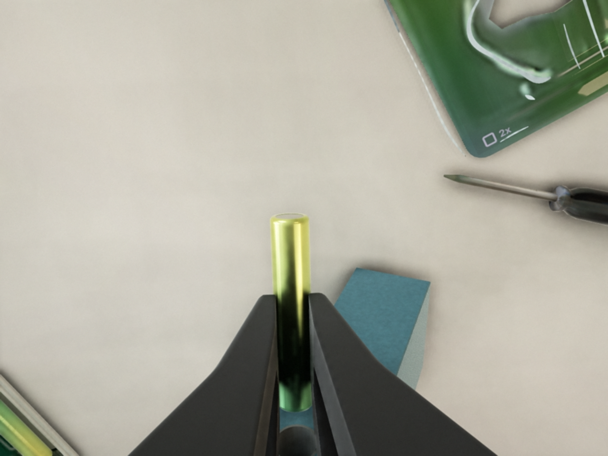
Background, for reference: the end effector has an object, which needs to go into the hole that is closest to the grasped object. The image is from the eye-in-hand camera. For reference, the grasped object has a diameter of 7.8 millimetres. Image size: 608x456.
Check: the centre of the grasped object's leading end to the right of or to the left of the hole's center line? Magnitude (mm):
Right, 0.4 mm
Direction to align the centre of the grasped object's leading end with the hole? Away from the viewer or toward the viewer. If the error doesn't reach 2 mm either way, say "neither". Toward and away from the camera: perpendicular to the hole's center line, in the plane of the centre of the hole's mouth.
neither
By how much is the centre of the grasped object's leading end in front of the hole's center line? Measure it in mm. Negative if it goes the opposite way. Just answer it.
0.4
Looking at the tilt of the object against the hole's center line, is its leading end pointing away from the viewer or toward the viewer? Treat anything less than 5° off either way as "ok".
Toward
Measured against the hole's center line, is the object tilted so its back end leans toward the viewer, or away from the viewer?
Away
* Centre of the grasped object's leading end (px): [295, 406]
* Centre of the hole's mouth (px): [295, 443]
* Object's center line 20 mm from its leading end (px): [292, 318]
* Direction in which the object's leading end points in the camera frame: [0.03, 0.98, 0.21]
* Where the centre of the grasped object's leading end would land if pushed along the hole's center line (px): [297, 444]
